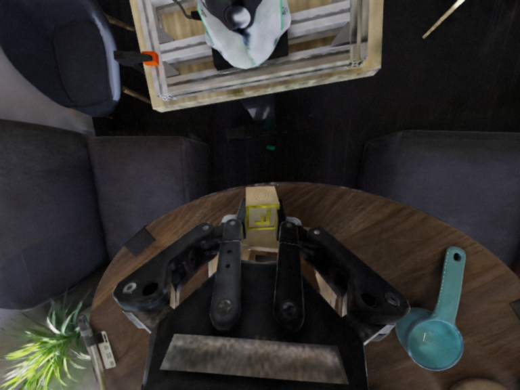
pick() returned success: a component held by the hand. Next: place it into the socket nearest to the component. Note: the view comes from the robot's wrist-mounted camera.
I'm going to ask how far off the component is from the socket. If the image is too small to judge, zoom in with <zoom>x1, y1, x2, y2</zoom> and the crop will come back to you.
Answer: <zoom>180, 160, 340, 320</zoom>
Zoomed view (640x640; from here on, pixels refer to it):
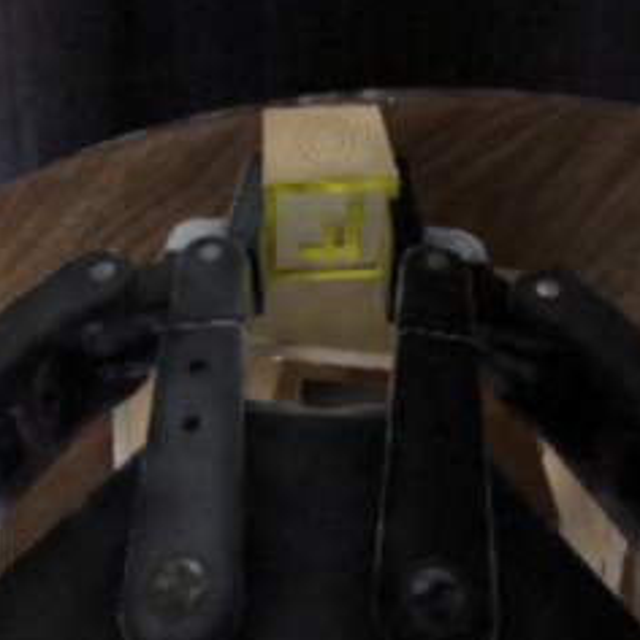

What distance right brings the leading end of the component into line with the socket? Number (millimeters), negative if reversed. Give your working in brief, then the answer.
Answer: Leading end at (322, 233), socket at (349, 418)
Gap along the axis ≈ 55.8 mm
Pushed straight in, it lands at (315, 428)
Its miss has a component of 33.9 px left
Scale that way ≈ 3.63 px/mm
Offset = 33.9 / 3.63 = 9.3 mm
=> 9.3

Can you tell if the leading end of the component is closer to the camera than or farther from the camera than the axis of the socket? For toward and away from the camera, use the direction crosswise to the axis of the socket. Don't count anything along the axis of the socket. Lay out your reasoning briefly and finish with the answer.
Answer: Leading end at (322, 233), socket at (349, 418)
Gap along the axis ≈ 55.8 mm
Pushed straight in, it lands at (315, 428)
Its miss has a component of 11.5 px closer to the camera
Scale that way ≈ 2.32 px/mm
Offset = 11.5 / 2.32 = 5.0 mm
=> closer

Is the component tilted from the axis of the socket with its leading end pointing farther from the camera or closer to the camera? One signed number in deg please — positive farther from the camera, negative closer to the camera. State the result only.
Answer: 23

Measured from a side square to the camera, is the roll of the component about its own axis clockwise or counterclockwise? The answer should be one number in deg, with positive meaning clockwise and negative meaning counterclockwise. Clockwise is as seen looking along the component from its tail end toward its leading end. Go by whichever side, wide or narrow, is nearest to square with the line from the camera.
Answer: -5

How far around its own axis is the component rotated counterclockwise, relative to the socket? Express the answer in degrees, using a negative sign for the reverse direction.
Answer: 12

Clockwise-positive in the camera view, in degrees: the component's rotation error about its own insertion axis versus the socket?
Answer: -12°
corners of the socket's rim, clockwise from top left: (302, 378), (407, 389), (408, 468), (281, 453)
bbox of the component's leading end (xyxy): [264, 192, 388, 283]
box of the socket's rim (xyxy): [281, 378, 408, 468]
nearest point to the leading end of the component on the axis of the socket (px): (358, 229)
